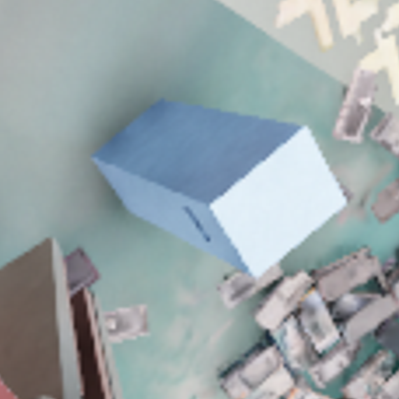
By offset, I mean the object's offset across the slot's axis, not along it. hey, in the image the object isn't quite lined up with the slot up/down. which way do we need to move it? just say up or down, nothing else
down
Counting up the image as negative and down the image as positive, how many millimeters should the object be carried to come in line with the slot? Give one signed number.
+8.6 mm
